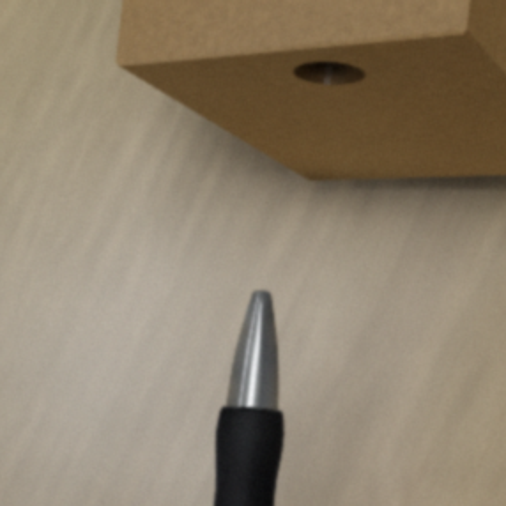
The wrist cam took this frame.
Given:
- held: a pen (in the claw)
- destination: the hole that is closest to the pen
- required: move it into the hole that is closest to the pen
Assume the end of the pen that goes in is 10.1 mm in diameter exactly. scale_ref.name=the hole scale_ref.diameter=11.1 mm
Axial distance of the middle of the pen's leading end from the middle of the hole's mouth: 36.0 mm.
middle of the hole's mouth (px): [329, 73]
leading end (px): [261, 291]
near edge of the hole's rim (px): [331, 62]
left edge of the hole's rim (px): [293, 71]
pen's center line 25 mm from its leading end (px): [247, 458]
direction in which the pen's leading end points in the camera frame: [0.08, -1.00, -0.05]
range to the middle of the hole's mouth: 20.7 cm
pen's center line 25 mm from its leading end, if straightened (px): [243, 458]
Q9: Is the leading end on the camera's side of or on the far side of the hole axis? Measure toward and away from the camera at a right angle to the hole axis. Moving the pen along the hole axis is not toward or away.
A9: camera's side
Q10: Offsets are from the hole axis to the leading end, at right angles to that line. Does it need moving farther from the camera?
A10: Yes.
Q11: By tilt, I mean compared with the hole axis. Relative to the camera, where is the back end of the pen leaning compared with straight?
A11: Away from the camera
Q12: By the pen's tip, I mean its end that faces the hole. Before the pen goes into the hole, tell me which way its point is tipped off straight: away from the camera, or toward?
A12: Toward
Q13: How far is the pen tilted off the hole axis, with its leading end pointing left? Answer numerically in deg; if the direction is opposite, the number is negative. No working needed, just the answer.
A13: 1.4
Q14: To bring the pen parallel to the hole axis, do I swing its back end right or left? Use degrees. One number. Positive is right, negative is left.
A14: -1.4
